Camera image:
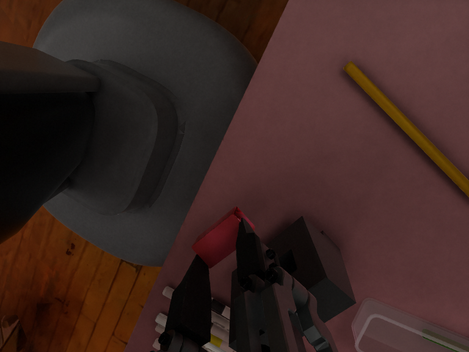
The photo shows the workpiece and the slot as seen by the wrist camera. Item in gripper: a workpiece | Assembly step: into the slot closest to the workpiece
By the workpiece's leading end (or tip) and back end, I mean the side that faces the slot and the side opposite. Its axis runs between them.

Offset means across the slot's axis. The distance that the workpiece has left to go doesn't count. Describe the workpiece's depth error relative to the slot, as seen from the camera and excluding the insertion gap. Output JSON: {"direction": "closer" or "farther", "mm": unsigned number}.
{"direction": "farther", "mm": 3.0}
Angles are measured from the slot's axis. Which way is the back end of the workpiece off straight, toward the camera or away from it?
Away from the camera, by 8.9°.
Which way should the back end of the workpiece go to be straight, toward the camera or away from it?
Toward the camera, by 8.9°.
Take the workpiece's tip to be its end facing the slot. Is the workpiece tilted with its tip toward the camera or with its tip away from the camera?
It's tilted 8.9° with its tip toward the camera.
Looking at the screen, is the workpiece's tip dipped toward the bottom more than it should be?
Yes
